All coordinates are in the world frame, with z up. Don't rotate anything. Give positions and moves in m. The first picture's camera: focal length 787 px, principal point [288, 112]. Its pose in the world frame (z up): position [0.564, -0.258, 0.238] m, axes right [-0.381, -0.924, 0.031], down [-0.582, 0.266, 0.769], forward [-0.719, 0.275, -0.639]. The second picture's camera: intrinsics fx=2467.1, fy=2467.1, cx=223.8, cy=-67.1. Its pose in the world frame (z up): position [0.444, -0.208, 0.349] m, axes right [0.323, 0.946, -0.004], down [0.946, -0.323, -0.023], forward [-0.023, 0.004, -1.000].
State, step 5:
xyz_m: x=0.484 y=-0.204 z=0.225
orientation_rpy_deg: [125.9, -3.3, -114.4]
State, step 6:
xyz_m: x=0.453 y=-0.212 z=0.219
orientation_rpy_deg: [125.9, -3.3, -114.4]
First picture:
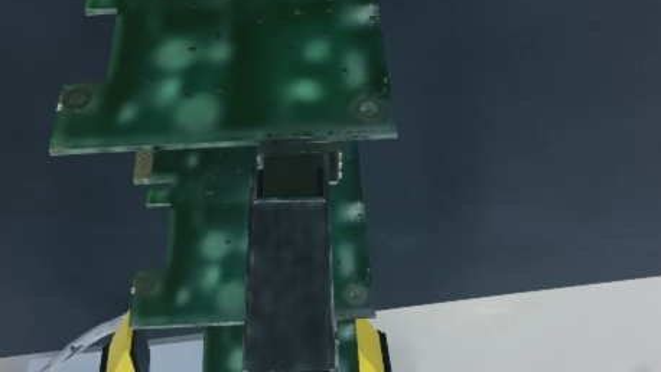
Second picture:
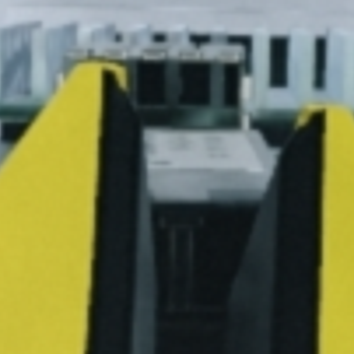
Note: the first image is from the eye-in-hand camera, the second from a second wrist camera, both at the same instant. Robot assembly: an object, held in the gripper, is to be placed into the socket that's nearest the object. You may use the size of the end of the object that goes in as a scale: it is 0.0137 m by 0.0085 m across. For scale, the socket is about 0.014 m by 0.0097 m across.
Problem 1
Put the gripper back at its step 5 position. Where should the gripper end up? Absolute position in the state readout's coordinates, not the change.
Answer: x=0.484 y=-0.204 z=0.225
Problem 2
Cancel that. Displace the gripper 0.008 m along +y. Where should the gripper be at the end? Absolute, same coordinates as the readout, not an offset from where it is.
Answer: x=0.453 y=-0.204 z=0.219
